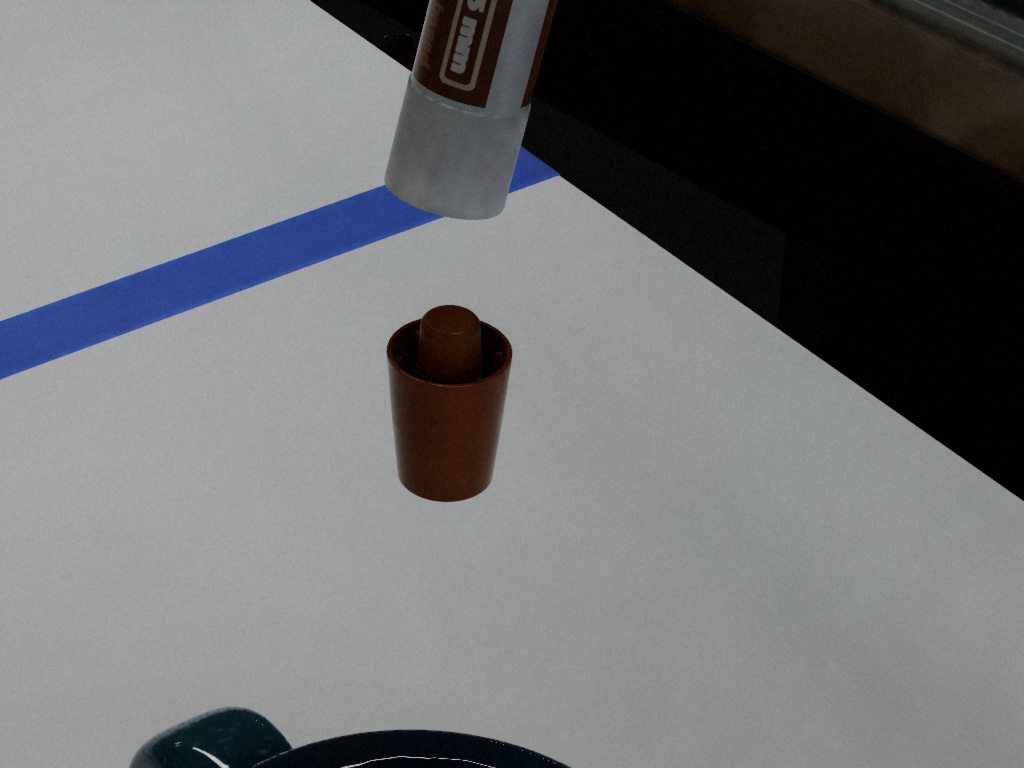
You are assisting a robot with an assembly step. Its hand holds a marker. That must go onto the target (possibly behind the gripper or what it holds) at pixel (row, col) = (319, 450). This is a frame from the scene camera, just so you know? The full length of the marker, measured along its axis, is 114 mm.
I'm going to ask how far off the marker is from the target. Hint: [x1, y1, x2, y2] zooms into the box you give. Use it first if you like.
[210, 0, 670, 460]
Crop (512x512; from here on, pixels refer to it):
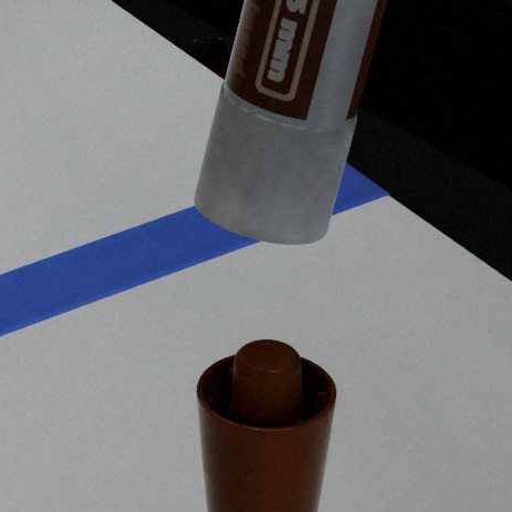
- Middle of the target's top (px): [267, 355]
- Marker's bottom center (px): [260, 215]
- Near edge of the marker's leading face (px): [261, 242]
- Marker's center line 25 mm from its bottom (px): [306, 37]
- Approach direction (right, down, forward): [-0.04, 0.81, 0.58]
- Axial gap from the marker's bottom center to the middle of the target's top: 20.0 mm
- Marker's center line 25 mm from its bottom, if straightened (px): [265, 46]
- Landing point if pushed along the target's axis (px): [256, 343]
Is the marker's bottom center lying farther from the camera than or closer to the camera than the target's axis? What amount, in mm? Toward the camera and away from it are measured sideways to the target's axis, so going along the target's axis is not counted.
Farther, 2.6 mm
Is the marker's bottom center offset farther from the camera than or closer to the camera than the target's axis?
Farther
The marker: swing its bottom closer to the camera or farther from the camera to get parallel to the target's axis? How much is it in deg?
Farther, 10°
